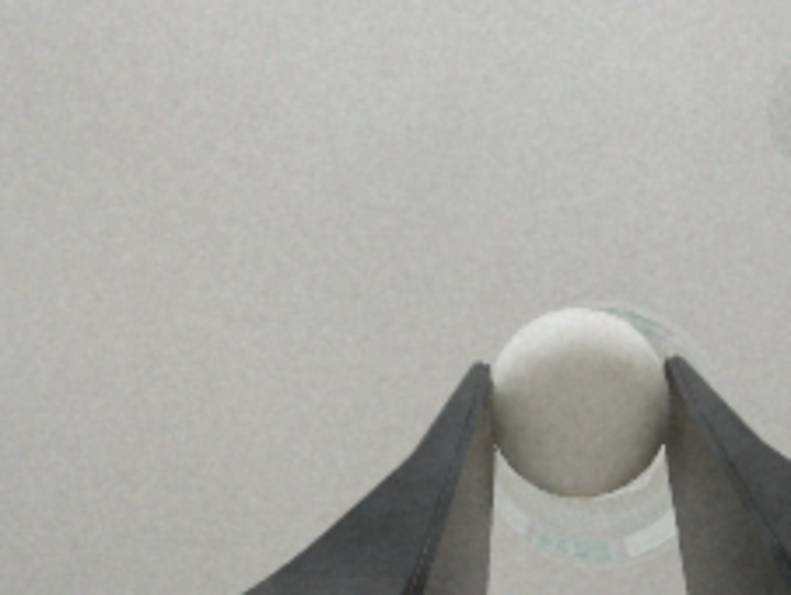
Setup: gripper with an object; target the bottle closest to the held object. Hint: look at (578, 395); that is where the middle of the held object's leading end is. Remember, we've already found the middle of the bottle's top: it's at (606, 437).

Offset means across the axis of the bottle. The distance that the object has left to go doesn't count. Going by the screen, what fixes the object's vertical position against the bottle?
Bring it lower
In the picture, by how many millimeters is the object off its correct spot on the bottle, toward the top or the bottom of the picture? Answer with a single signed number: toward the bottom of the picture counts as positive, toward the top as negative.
-7.4 mm
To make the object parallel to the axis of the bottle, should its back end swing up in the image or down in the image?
up
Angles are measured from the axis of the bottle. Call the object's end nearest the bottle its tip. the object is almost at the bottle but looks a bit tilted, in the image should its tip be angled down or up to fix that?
its tip should be angled down.
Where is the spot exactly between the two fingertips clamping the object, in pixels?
(571, 374)
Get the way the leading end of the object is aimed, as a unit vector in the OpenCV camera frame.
[-0.05, -0.12, 0.99]
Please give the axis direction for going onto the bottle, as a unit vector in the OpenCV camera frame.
[-0.01, 0.16, 0.99]
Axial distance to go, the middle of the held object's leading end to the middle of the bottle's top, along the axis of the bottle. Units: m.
Hard to tell when looking along the axis: probably 0.0140 to 0.0330 m. A side view would help.
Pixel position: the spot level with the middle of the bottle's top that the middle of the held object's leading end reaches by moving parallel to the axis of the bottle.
(578, 398)
